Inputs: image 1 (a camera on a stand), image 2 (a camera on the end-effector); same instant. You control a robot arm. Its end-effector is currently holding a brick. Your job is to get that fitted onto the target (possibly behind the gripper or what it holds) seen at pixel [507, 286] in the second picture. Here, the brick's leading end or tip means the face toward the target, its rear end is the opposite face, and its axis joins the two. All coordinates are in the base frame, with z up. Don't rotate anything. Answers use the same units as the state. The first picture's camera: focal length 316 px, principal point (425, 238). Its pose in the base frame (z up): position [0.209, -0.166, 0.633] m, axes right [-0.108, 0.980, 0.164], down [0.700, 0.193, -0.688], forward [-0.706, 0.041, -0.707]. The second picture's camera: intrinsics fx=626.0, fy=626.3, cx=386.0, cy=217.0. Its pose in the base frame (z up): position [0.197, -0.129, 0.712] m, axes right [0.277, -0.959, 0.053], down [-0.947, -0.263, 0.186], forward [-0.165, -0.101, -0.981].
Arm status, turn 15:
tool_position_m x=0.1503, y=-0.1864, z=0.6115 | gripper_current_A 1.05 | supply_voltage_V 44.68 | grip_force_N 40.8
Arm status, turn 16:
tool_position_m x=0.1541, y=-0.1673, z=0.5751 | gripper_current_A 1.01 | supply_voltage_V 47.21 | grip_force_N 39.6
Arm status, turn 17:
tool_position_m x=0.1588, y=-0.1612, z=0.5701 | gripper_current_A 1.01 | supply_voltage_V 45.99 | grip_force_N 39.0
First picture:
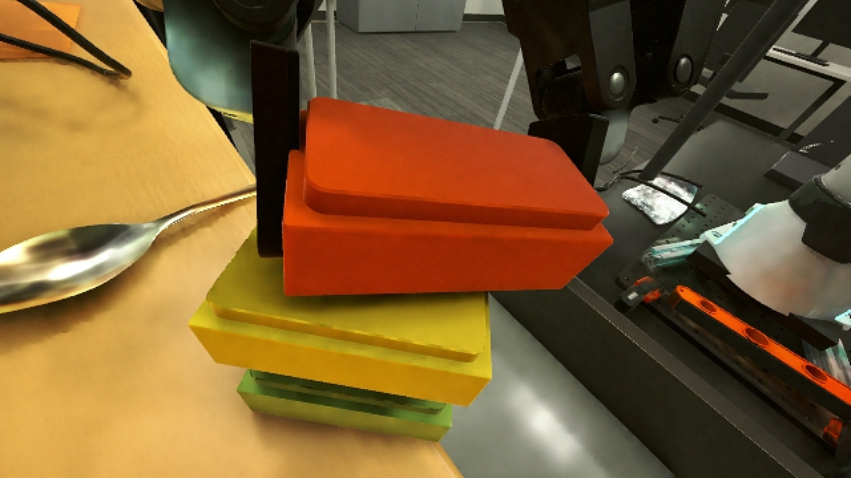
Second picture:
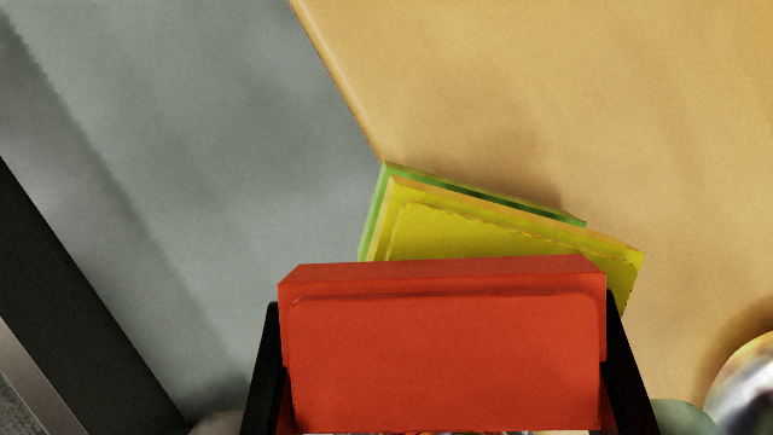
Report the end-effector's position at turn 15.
x=0.1503, y=-0.1864, z=0.6115
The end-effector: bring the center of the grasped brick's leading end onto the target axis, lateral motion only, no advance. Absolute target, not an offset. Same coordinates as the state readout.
x=0.1706, y=-0.1751, z=0.5701
